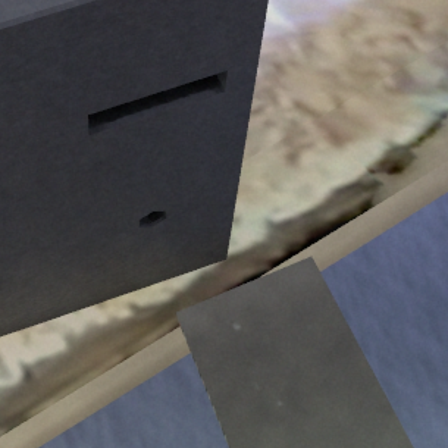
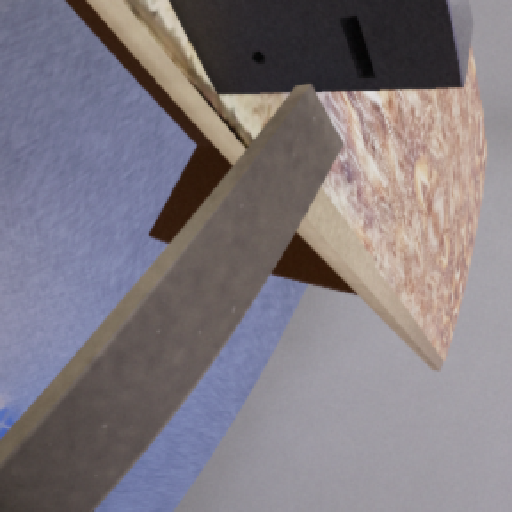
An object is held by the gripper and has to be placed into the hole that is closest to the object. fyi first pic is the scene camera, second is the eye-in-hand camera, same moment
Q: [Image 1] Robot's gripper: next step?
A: Swing the object's rear end 3° closer to the camera, pivoting on its leading end. Roll it 8° clockwise, as seen from its rear end. Then guide it straight in.
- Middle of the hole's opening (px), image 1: (158, 103)
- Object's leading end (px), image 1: (244, 289)
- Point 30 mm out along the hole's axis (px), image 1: (231, 262)
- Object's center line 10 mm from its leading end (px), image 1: (273, 350)
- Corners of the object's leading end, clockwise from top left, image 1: (175, 312), (311, 255), (311, 267), (178, 323)
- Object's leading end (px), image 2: (320, 115)
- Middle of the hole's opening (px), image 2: (358, 48)
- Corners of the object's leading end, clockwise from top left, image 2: (295, 85), (311, 83), (343, 143), (328, 144)
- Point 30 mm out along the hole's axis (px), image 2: (326, 105)
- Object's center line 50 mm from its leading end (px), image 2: (220, 266)
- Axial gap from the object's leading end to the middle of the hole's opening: 3.46 cm
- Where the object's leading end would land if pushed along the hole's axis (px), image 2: (357, 48)
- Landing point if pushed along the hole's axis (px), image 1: (158, 103)
